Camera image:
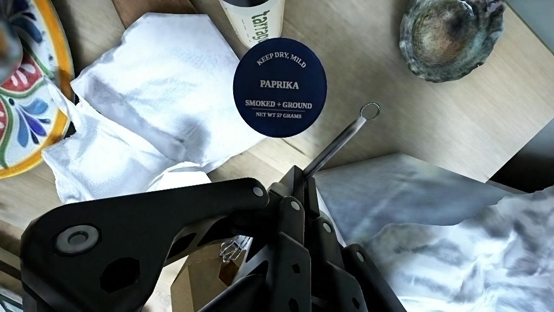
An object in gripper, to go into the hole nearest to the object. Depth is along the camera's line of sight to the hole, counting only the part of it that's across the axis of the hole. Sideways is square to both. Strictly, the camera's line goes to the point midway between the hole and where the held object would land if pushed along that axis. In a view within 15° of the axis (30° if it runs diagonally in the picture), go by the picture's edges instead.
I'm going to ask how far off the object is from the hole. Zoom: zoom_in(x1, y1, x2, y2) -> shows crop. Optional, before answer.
zoom_in(170, 210, 270, 310)
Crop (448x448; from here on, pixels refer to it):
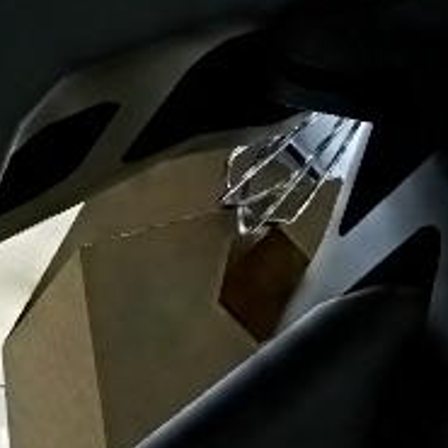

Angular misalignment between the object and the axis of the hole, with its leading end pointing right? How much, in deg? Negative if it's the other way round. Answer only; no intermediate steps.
-2

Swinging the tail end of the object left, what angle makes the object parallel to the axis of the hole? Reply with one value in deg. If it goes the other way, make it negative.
2
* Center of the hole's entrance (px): (268, 281)
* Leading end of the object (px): (239, 209)
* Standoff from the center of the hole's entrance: 4.7 mm
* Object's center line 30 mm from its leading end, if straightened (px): (307, 135)
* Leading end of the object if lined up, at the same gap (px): (279, 271)
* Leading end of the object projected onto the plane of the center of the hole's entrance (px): (229, 219)
